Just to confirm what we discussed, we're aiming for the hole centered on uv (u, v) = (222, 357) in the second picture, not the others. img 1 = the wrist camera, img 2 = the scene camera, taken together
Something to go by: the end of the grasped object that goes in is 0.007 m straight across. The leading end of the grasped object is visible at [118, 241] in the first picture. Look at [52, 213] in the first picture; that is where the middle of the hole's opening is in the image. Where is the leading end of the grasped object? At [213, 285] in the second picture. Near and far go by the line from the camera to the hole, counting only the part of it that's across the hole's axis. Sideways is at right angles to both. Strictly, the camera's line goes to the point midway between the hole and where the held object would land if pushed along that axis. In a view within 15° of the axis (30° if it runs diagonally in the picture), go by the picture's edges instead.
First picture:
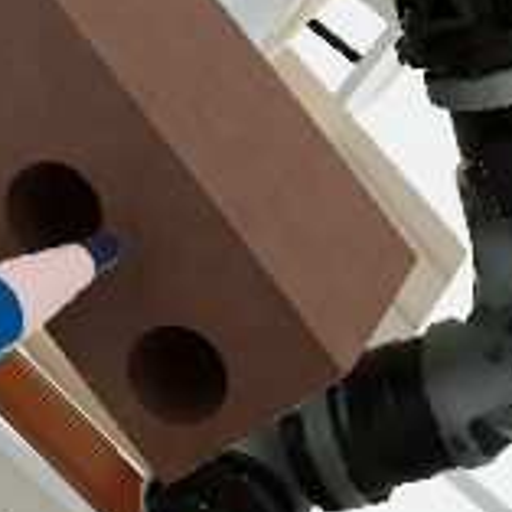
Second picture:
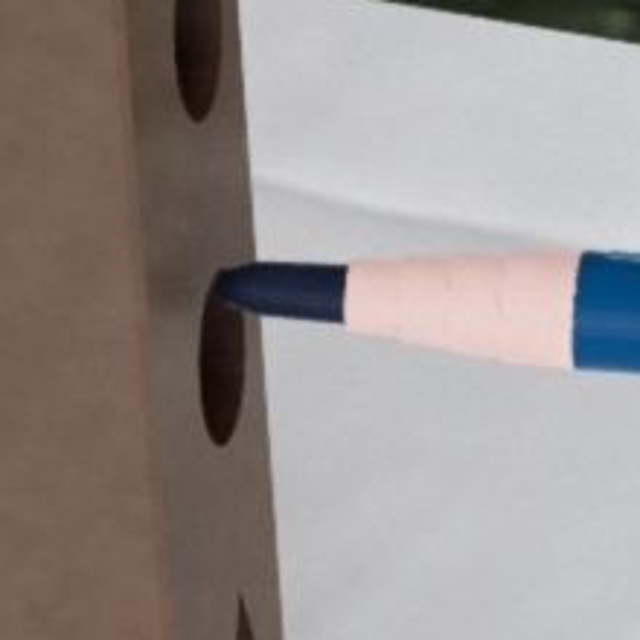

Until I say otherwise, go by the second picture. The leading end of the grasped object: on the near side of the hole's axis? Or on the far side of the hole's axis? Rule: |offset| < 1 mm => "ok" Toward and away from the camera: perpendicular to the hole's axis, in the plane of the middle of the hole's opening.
near side
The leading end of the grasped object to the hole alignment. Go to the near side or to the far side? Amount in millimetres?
far side, 6 mm
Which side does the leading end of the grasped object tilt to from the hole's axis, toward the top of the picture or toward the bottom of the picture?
up
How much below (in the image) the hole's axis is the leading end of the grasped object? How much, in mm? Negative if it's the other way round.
-4
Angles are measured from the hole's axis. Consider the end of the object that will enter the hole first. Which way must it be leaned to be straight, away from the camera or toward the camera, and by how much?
Away from the camera, 5°
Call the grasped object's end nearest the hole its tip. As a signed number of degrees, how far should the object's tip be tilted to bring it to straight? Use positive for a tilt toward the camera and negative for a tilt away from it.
-5°
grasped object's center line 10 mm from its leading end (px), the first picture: [62, 272]
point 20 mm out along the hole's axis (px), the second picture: [553, 363]
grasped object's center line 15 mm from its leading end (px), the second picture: [469, 303]
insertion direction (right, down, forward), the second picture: [-0.99, -0.01, 0.14]
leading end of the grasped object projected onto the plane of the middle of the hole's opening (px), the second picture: [195, 285]
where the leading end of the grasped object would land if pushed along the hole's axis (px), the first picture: [122, 238]
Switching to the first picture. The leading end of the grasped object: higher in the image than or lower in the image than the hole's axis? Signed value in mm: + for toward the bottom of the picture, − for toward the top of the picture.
6
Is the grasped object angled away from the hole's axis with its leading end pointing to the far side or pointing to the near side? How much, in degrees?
near side, 4 deg
